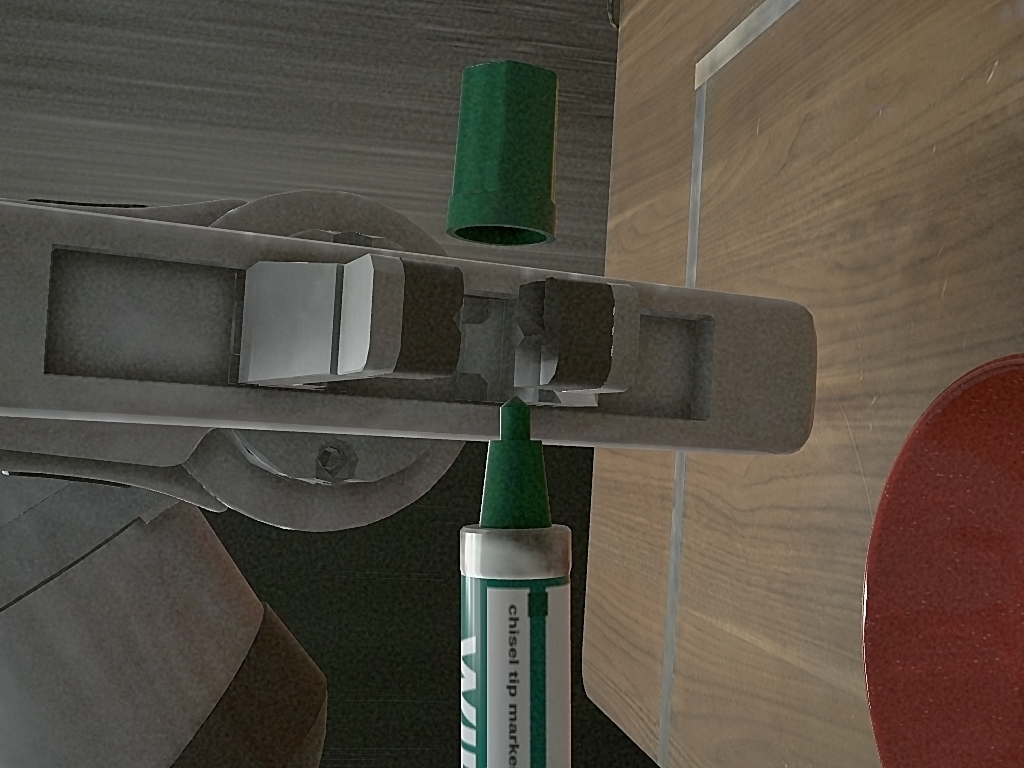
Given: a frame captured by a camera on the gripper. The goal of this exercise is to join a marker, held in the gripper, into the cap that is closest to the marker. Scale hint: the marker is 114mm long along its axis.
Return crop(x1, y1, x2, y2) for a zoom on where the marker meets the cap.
crop(200, 0, 760, 560)
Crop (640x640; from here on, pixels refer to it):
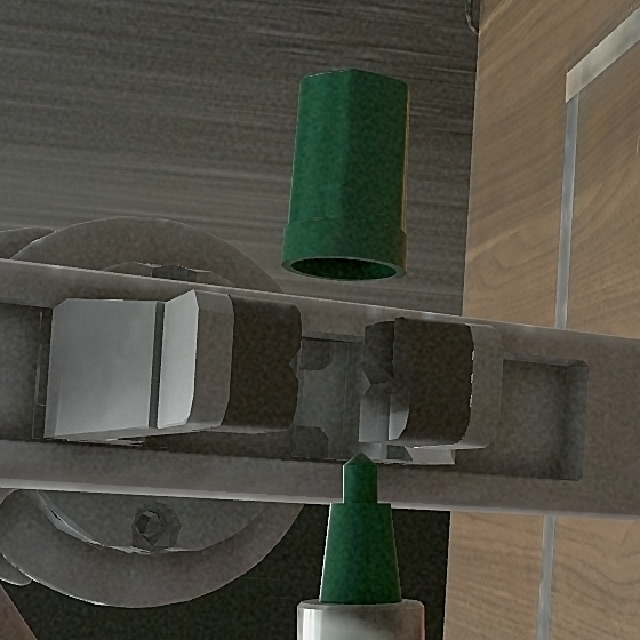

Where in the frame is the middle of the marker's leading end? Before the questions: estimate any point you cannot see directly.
(360, 450)

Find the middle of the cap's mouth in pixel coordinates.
(343, 269)

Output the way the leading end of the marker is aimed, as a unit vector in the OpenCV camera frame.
[0.00, -1.00, 0.06]

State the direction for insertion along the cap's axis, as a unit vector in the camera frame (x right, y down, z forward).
[0.06, -1.00, 0.06]

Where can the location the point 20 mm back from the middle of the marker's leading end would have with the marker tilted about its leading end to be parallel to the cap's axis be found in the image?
(351, 601)

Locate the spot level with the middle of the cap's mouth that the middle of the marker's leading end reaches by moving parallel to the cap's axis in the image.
(372, 259)

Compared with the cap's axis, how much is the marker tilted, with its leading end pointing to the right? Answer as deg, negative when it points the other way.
-4

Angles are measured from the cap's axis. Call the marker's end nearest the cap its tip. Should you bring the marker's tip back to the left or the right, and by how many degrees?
The right, 4°

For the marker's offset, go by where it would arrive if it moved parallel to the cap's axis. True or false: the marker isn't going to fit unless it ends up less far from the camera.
False

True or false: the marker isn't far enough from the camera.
True

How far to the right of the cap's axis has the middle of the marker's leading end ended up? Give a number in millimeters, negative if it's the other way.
3.8

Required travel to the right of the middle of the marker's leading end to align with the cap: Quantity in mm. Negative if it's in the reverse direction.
-3.8

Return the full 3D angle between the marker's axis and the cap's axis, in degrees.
4°
